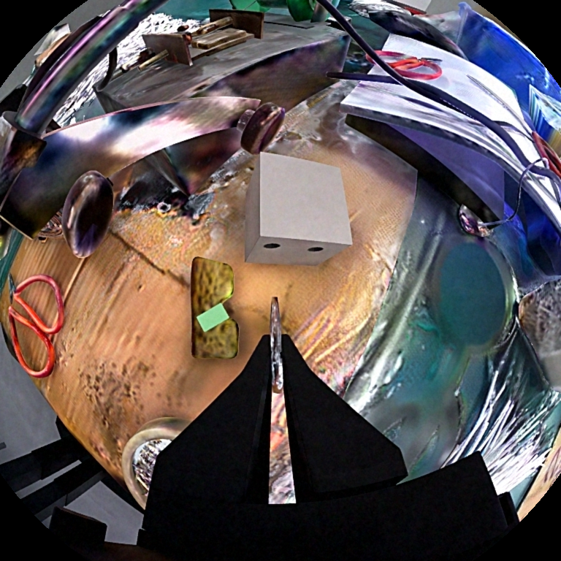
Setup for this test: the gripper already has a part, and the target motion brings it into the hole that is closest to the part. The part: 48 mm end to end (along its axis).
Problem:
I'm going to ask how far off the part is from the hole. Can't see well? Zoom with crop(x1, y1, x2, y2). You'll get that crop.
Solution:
crop(180, 190, 360, 370)
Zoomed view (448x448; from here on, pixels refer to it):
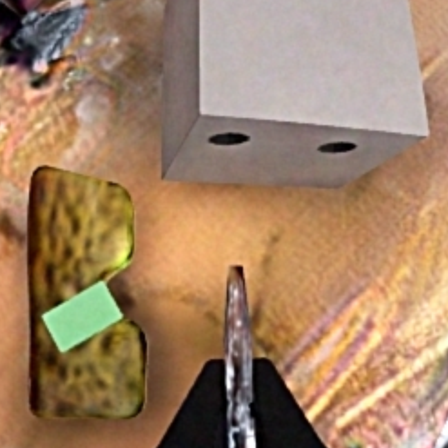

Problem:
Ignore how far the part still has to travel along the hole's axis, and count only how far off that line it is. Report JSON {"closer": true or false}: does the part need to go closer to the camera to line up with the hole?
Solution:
{"closer": true}

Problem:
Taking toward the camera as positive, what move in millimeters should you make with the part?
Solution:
2.8 mm

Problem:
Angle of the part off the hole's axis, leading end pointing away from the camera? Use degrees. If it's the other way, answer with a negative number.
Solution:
-14

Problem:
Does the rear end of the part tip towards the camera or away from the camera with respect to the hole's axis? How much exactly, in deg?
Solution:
away, 14°
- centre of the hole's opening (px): (228, 139)
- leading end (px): (235, 265)
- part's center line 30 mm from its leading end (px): (240, 419)
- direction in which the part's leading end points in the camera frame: [-0.03, -1.00, -0.04]

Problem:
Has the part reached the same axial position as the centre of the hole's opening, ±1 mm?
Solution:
no
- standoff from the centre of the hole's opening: 23.3 mm
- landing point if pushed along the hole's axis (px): (231, 144)
